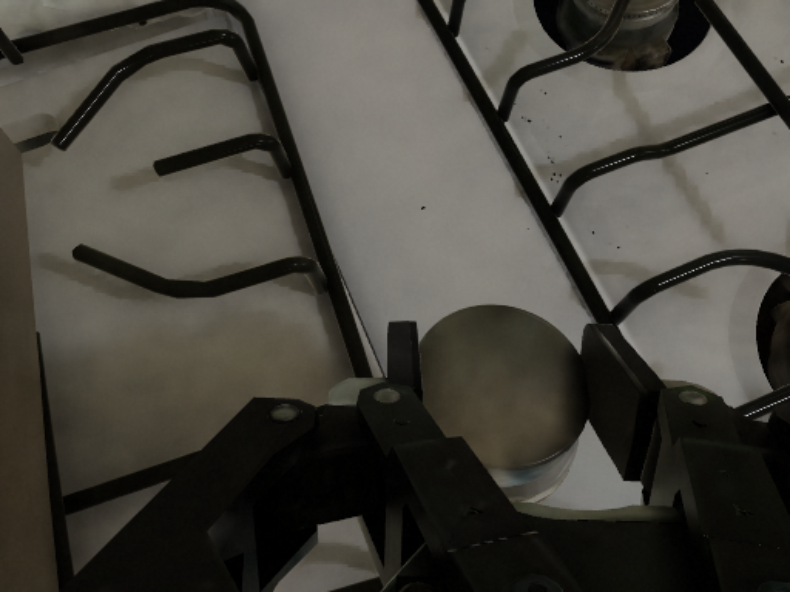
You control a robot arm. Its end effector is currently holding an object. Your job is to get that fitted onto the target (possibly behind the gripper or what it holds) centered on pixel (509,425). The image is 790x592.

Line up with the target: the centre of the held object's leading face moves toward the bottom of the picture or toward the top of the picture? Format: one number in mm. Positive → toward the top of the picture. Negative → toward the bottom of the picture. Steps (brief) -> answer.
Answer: Bottom at [491, 402], target at [509, 425]
Gap along the axis ≈ 11.7 mm
Pushed straight on, it lands at [486, 411]
Its miss has a component of 14.3 px toward the top of the picture
Scale that way ≈ 3.6 px/mm
Offset = 14.3 / 3.6 = 4.0 mm
Answer: -4.0

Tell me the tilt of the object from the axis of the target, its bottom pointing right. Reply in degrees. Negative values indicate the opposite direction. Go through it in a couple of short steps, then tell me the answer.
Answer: Bottom at [491, 402]
10 mm back along its center line: [498, 386]
If it were straight, that would be at [496, 394]
The difference has a component of 2.9 px right
At about 4.02 px/mm, that's 2.9 / 4.02 = 0.7 mm
Its tail end leans asin(0.7 / 10) = 4° that way, so its bottom points left
Answer: -4

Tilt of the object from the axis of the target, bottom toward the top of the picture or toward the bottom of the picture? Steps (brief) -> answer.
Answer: Bottom at [491, 402]
10 mm back along its center line: [498, 386]
If it were straight, that would be at [496, 394]
The difference has a component of 8.1 px toward the top of the picture
At about 3.95 px/mm, that's 8.1 / 3.95 = 2.1 mm
Its tail end leans asin(2.1 / 10) = 12° that way, so its bottom points toward the bottom of the picture
Answer: Down

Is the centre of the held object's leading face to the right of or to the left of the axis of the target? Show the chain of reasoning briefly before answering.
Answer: Bottom at [491, 402], target at [509, 425]
Gap along the axis ≈ 11.7 mm
Pushed straight on, it lands at [486, 411]
Its miss has a component of 22.2 px left
Scale that way ≈ 3.61 px/mm
Offset = 22.2 / 3.61 = 6.1 mm
Answer: Left
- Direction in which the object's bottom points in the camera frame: [-0.05, 0.54, 0.84]
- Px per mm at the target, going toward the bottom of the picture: 3.6
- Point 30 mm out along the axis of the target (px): [527, 403]
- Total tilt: 12 deg
